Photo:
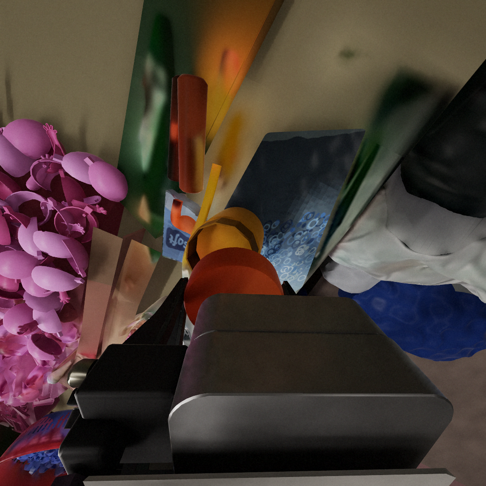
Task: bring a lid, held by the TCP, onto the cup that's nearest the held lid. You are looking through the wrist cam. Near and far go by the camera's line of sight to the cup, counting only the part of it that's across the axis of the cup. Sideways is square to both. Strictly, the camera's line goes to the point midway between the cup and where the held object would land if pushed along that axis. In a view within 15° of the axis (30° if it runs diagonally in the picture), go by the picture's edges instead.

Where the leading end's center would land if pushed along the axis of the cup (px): (238, 275)

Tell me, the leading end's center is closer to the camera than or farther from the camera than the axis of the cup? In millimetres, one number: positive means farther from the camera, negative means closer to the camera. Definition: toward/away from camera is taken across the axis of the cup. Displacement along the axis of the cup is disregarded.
6.5

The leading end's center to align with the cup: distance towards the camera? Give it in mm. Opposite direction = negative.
6.5
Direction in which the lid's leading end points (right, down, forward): [-0.03, -0.41, 0.91]
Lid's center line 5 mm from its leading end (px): (234, 290)
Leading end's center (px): (234, 286)
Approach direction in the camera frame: [0.16, -0.32, 0.93]

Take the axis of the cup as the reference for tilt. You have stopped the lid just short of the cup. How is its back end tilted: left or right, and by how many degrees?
Right, 12°

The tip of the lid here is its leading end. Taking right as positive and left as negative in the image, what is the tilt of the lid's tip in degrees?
-12°
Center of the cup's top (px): (220, 258)
